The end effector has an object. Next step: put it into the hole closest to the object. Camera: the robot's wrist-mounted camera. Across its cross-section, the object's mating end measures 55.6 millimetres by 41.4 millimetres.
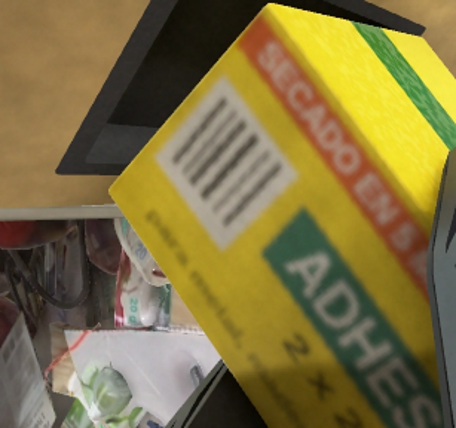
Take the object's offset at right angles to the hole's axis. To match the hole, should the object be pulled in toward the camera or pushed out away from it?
Pushed out
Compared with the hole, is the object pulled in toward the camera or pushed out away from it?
Pulled in
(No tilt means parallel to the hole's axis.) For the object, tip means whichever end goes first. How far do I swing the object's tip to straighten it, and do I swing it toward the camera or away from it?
12°, away from the camera
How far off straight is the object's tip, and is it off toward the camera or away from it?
12°, toward the camera
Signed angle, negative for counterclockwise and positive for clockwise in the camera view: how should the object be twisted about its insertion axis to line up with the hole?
-2°
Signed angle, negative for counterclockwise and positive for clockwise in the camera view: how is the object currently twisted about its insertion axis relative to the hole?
2°
